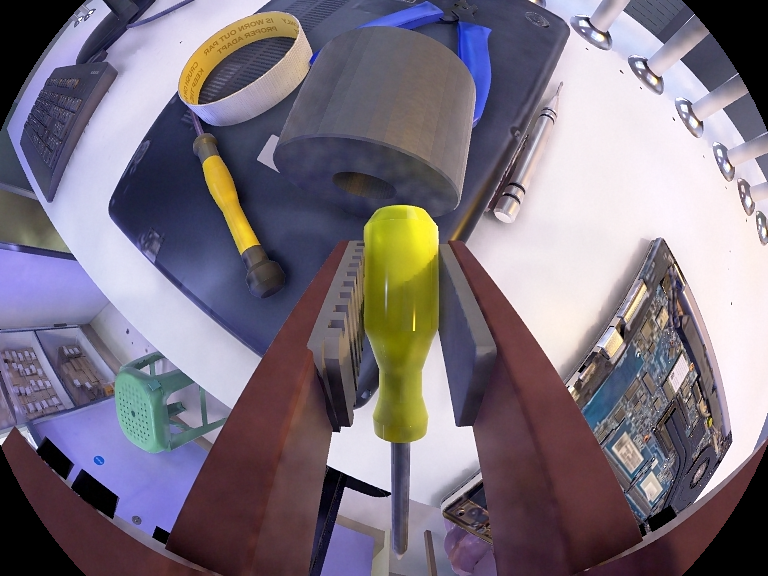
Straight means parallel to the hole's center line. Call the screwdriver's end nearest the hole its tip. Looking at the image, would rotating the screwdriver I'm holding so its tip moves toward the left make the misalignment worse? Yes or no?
Yes
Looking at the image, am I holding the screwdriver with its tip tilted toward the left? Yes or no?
Yes
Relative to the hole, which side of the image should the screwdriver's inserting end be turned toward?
Right
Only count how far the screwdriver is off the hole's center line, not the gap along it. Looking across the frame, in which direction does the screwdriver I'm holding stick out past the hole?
To the right.
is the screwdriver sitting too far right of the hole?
yes
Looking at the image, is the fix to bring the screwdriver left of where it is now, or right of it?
The fix is to bring it left.
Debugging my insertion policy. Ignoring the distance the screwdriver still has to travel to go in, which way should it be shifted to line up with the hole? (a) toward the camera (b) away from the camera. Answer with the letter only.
b
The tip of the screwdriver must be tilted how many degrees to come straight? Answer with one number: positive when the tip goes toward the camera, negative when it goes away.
+2.2°
